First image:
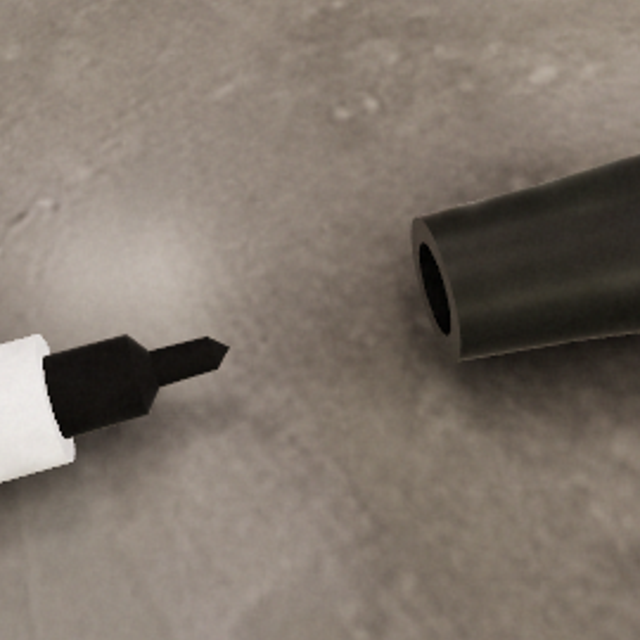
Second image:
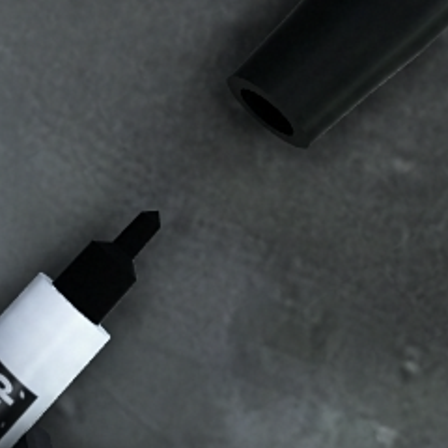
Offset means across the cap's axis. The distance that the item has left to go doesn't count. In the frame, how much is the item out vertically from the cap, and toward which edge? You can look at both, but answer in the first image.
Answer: 1.5 mm, toward the bottom edge

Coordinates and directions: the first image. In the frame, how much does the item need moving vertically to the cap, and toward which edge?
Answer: 1.5 mm, toward the top edge

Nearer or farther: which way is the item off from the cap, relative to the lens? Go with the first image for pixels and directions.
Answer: Farther

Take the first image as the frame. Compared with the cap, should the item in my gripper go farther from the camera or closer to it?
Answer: It should go closer to the camera.

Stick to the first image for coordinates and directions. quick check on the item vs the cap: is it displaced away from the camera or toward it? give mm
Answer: away from the camera, 1.7 mm

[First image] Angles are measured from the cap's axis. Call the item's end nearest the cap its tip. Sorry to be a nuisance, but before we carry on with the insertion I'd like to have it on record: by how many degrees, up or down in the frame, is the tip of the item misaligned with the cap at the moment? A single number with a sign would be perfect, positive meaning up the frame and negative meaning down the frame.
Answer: +3°

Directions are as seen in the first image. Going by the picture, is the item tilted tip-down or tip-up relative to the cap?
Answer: tip-up

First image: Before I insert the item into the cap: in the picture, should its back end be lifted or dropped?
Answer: Lifted

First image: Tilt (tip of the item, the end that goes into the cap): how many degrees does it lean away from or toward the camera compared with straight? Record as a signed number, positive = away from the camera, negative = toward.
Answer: 3°
